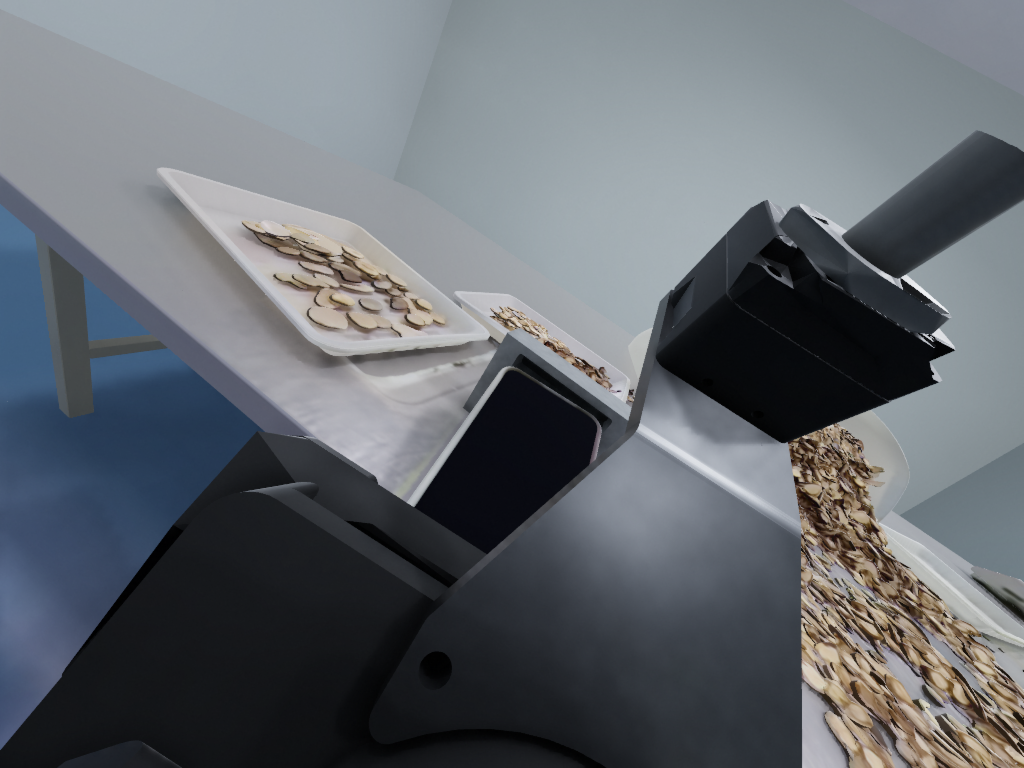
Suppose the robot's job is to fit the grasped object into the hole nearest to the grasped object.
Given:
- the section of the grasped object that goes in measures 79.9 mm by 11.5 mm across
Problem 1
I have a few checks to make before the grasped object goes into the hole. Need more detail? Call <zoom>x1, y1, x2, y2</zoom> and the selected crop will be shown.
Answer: <zoom>400, 290, 720, 610</zoom>
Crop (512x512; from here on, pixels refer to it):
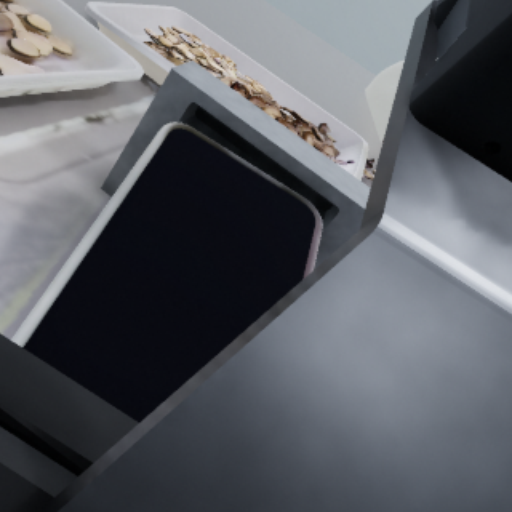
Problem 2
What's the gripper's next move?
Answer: Tilt the grasped object's tail end 19° toward the top of the picture, pivoting on its leading end. Shift the grasped object 3 mm to the right and 2 mm toward the bottom of the picture. Then guide it straight in.
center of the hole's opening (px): (255, 165)
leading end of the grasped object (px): (244, 168)
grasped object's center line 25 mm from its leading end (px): (228, 205)
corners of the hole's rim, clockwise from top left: (191, 100), (341, 209), (321, 232), (176, 124)
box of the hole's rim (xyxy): [176, 100, 341, 232]
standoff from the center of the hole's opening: 11 mm
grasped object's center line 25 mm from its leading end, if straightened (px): (228, 187)
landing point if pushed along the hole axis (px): (250, 161)
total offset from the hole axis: 3 mm
